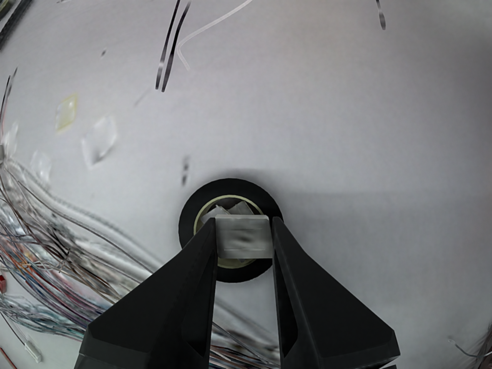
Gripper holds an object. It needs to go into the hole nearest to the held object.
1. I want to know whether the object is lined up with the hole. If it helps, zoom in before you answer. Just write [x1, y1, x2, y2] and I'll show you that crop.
[150, 110, 350, 310]
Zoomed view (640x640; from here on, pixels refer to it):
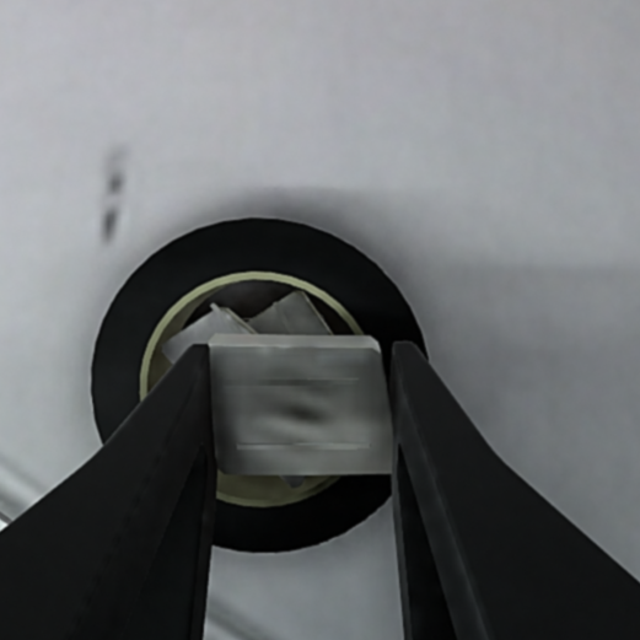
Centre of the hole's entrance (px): [257, 392]
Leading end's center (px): [304, 395]
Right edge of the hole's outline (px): [372, 392]
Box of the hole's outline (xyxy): [148, 278, 371, 498]
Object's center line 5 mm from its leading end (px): [303, 405]
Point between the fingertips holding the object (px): [302, 373]
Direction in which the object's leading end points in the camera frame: [0.03, -0.07, 1.00]
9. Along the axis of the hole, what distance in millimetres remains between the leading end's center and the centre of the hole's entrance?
Can't tell exactly from nearly end-on: roughly 0 to 12 mm. A look from the side would settle it.
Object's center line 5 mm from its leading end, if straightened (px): [303, 401]
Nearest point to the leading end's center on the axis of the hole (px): [255, 396]
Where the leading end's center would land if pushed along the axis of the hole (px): [304, 391]
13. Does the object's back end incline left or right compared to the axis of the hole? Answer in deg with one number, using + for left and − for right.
0.5
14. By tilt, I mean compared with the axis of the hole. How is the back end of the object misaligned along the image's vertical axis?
Tilted down
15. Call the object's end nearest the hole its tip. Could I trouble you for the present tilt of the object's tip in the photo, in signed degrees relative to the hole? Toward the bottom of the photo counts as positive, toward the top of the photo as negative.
-6.6°
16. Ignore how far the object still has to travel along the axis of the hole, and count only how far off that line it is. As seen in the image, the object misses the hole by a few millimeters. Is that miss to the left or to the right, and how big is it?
To the right, 7.7 mm
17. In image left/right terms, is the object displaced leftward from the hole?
No
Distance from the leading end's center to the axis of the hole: 7.7 mm
